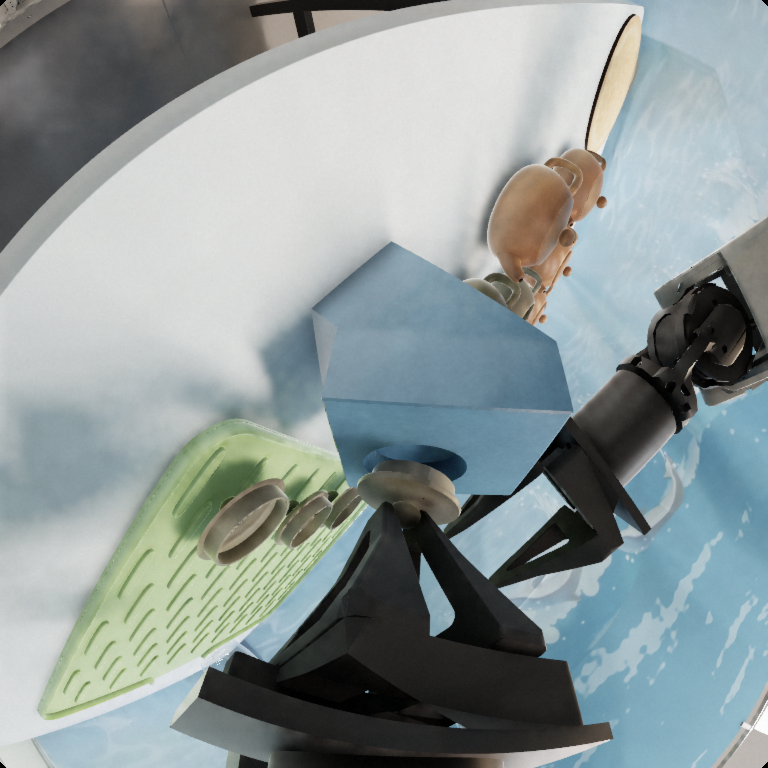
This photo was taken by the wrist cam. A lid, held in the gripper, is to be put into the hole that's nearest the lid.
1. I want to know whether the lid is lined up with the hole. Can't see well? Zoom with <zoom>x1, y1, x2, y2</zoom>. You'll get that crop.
<zoom>320, 410, 500, 590</zoom>
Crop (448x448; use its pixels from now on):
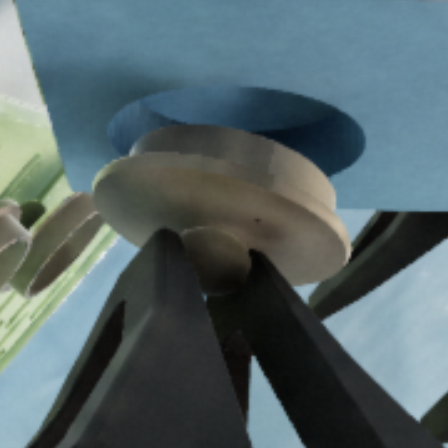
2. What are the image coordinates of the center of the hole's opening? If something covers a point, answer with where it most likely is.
(236, 144)
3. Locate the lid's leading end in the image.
(233, 179)
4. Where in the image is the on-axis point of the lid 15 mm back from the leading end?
(210, 256)
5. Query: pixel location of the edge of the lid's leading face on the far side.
(228, 221)
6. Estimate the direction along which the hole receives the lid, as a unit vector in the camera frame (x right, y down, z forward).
[0.09, -0.80, 0.59]
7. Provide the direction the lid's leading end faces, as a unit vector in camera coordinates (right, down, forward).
[0.29, -0.72, 0.63]
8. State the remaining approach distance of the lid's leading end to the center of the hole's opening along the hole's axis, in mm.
6.9 mm
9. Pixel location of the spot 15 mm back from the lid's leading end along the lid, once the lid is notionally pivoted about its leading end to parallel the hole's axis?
(228, 262)
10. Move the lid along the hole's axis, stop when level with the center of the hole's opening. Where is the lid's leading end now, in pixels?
(235, 143)
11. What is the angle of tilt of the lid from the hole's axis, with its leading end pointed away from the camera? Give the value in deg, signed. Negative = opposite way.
+5.5
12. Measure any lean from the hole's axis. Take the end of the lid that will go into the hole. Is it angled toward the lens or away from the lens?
Away from the lens
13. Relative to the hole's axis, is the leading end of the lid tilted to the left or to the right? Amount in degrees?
11.5° right
